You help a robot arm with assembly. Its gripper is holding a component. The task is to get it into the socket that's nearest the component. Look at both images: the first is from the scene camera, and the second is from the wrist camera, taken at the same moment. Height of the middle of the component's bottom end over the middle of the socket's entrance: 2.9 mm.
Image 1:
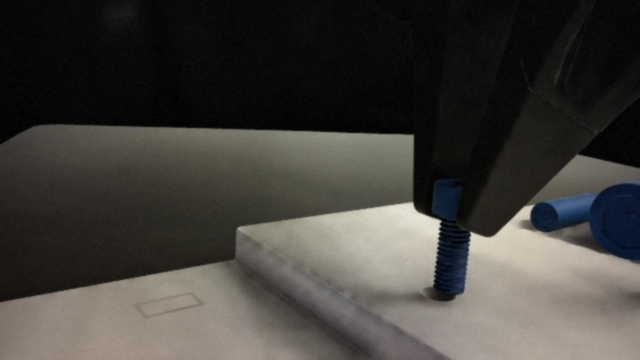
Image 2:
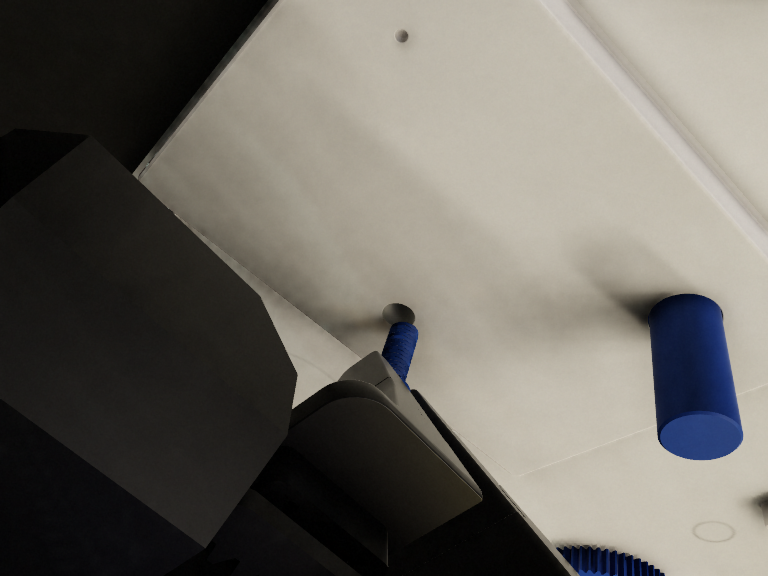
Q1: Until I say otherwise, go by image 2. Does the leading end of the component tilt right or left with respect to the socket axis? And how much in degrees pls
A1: 1° right

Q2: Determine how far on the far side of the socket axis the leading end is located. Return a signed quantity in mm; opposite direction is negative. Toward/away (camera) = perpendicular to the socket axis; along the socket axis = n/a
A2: 2.5

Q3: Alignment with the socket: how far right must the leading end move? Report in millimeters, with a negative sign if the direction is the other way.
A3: -2.8

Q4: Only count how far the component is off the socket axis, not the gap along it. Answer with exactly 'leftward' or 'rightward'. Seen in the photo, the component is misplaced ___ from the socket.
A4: rightward
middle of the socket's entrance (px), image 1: (438, 293)
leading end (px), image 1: (448, 289)
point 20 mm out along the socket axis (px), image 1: (446, 222)
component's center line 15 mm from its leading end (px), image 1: (454, 234)
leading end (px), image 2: (404, 332)
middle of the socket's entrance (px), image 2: (398, 315)
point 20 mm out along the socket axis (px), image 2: (382, 369)
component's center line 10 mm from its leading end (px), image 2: (396, 358)
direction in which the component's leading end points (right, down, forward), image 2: [0.24, -0.64, 0.73]
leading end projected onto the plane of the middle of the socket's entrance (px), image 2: (406, 324)
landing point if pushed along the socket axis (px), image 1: (447, 299)

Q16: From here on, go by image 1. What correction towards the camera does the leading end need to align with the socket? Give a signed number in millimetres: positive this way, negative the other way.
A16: -2.8

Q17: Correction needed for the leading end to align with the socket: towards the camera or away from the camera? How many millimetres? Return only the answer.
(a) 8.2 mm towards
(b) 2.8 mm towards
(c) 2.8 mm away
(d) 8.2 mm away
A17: c
